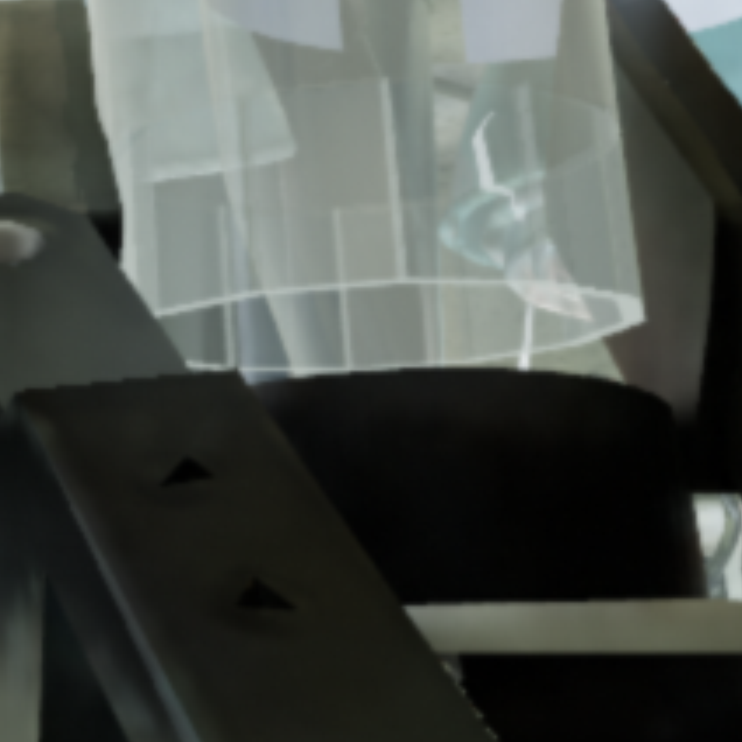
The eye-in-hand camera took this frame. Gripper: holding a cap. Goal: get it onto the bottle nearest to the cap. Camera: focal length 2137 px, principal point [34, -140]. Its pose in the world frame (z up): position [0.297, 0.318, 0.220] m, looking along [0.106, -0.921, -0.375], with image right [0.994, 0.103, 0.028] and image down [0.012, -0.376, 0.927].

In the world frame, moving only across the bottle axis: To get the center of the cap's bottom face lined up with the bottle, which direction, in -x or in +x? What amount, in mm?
-x, 2.5 mm
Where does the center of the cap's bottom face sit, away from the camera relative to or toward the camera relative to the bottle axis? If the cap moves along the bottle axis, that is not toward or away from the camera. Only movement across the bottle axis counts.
Away
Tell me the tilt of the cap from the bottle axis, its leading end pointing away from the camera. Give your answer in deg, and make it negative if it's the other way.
6
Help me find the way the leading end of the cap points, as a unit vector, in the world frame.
[0.01, -0.10, -0.99]
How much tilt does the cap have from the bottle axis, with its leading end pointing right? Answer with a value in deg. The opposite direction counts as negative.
-1
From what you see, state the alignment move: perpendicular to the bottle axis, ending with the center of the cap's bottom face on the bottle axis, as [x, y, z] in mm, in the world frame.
[-2.5, 10.5, 0.0]
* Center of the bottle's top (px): [371, 330]
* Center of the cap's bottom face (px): [376, 442]
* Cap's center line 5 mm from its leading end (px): [383, 516]
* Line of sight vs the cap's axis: 78 degrees
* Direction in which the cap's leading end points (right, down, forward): [-0.03, -0.88, 0.47]
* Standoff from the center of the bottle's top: 5.9 mm
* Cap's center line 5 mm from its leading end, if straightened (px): [382, 517]
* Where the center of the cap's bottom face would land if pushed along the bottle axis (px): [368, 355]
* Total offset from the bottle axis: 10.8 mm
